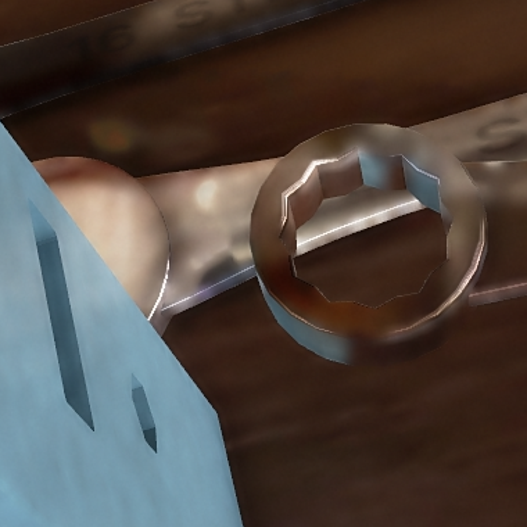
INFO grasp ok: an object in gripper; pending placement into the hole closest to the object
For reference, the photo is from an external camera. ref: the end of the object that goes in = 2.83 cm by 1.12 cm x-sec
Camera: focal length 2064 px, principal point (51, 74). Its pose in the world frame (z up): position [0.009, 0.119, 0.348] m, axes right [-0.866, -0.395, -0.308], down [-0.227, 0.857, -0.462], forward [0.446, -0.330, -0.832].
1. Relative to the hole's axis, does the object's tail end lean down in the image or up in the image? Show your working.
Leading end at (253, 256)
30 mm back along its center line: (489, 230)
If it were straight, that would be at (479, 189)
The difference has a component of 42.7 px down in the image
At about 7.96 px/mm, that's 42.7 / 7.96 = 5.4 mm
Its tail end leans asin(5.4 / 30) = 10° that way, so its leading end points up in the image
Final answer: down

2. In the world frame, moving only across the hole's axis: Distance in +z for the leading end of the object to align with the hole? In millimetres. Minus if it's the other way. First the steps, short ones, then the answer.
Move down in the image ≈ -0.2 mm, along [-0.51, 0.74, -0.43]
Move away from the camera ≈ 1.6 mm, along [0.25, -0.36, -0.90]
z: -0.2 × -0.43 + 1.6 × -0.9 = -1.4 mm
Final answer: -1.4

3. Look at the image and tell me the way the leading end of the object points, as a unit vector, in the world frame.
[0.89, 0.44, 0.10]

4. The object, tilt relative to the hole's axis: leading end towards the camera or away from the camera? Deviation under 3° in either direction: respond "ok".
ok

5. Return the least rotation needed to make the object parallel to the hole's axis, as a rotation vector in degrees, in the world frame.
[-3, 5, 9]

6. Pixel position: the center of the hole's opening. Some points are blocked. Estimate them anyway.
(60, 313)

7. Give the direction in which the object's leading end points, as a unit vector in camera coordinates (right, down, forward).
[-0.98, 0.13, 0.17]

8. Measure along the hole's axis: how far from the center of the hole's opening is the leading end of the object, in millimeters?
26.8 mm

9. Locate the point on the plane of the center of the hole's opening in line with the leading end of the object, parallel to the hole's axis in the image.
(58, 315)
